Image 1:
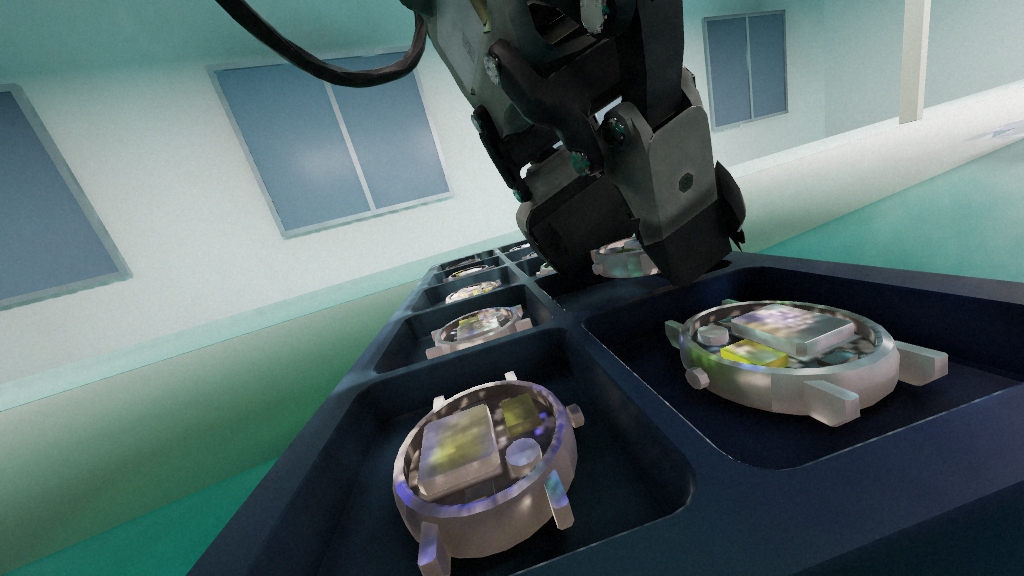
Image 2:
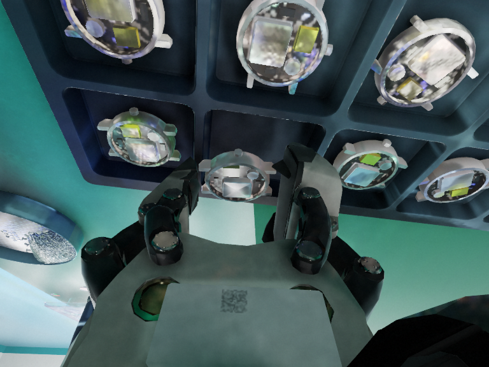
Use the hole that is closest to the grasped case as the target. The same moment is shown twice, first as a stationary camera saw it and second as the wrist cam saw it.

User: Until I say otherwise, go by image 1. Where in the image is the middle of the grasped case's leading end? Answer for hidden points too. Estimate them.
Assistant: (643, 265)

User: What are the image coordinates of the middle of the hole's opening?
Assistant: (614, 273)

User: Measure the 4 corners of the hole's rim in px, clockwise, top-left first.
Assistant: (532, 280), (641, 247), (739, 262), (571, 315)

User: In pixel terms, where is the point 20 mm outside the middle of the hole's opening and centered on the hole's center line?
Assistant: (606, 228)

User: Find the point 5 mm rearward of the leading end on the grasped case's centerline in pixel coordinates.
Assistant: (641, 254)

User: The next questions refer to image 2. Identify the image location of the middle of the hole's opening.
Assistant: (256, 161)

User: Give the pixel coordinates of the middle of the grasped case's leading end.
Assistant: (237, 171)

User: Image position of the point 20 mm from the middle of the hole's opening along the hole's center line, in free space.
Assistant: (256, 188)

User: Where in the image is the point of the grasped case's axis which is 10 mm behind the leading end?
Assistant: (237, 184)

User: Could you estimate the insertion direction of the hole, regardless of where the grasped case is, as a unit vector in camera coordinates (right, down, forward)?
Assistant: [0.04, -0.78, 0.63]

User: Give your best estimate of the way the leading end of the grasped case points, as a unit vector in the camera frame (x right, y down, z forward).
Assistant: [0.01, -0.78, 0.63]

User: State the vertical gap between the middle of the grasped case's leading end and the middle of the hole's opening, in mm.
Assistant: 3

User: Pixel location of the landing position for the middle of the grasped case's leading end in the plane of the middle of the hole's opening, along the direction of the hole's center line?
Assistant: (237, 168)

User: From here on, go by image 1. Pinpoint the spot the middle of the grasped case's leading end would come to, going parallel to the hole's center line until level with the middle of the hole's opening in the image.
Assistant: (644, 271)

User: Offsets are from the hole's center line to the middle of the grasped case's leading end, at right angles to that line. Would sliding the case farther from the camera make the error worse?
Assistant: No

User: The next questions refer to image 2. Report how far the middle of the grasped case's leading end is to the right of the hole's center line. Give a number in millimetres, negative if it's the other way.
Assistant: -11

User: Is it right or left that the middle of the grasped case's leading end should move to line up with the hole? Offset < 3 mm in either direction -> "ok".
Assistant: Right

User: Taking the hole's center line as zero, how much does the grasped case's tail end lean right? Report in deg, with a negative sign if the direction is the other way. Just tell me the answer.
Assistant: 1.4

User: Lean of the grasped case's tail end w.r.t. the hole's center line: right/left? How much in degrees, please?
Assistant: 1.4° right
